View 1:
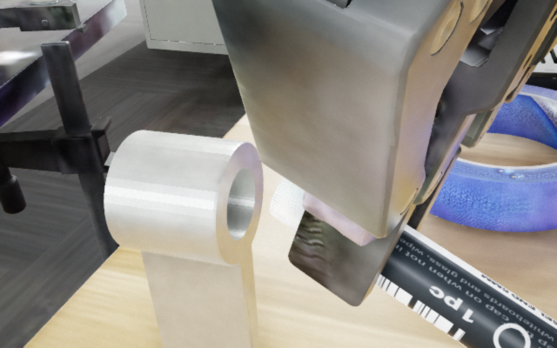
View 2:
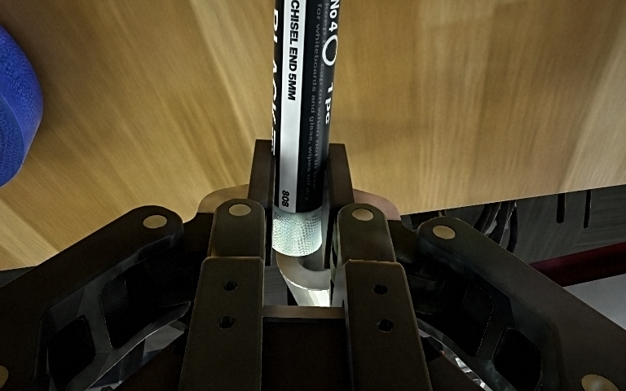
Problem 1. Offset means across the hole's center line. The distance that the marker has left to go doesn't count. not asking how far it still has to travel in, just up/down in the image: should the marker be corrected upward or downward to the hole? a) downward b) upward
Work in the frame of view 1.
a
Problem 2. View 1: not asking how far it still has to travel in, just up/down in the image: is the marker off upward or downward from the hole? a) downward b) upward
b
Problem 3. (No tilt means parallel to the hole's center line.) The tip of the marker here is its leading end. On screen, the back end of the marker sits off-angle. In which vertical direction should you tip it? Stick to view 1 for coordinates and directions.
Up
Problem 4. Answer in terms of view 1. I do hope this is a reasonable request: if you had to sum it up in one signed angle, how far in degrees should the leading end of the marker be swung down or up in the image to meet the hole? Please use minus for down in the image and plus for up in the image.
-25.2°
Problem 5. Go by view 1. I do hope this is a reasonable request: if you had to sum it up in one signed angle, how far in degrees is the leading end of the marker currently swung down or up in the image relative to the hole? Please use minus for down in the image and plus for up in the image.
+25.2°
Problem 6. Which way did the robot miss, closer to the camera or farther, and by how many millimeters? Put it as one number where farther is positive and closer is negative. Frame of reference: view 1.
+4 mm
